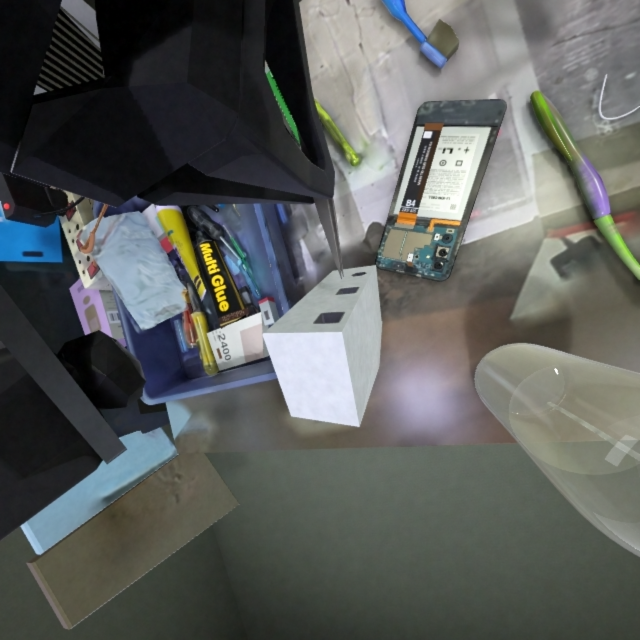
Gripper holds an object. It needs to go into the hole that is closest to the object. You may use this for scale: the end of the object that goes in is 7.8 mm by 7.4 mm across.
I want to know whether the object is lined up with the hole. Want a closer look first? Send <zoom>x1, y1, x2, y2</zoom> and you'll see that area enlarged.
<zoom>300, 210, 400, 310</zoom>
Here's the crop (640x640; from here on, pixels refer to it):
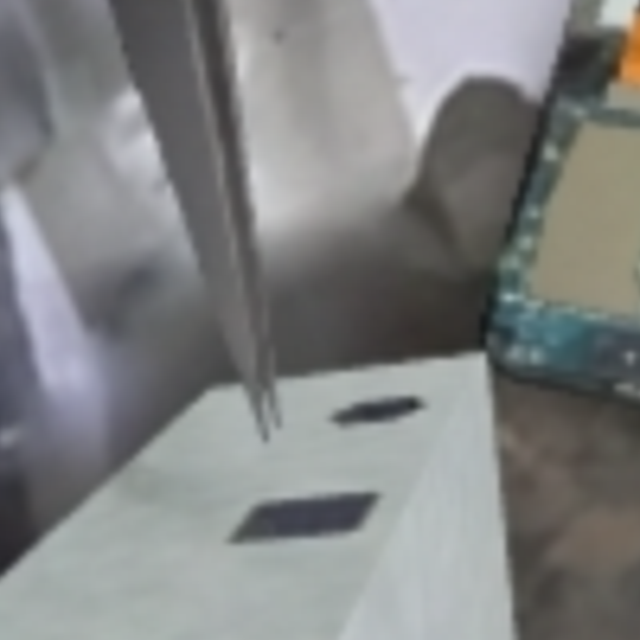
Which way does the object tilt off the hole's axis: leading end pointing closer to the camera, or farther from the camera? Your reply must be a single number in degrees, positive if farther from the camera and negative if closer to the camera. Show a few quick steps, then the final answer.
If it were straight, the object would be seen about 76° from end-on
It's seen about 66° from end-on
Its tail end leans 76 - 66 = 10° closer to the camera, so its leading end points farther from the camera
Final answer: 10
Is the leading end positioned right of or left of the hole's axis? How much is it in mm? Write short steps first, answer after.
Leading end at [272, 435], hole at [305, 516]
Gap along the axis ≈ 9.8 mm
Pushed straight in, it lands at [287, 523]
Its miss has a component of 19.1 px left
Scale that way ≈ 9.29 px/mm
Offset = 19.1 / 9.29 = 2.1 mm
Final answer: Left, 2.1 mm
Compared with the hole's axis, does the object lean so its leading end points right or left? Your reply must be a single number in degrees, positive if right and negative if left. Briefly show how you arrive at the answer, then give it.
Leading end at [272, 435]
30 mm back along its center line: [203, 147]
If it were straight, that would be at [222, 134]
The difference has a component of 20.3 px left
At about 10.57 px/mm, that's 20.3 / 10.57 = 1.9 mm
Its tail end leans asin(1.9 / 30) = 4° that way, so its leading end points right
Final answer: 4
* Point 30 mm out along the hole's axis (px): [260, 233]
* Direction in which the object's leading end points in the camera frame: [0.27, 0.80, 0.54]
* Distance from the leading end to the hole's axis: 2.4 mm
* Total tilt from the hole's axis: 11 degrees
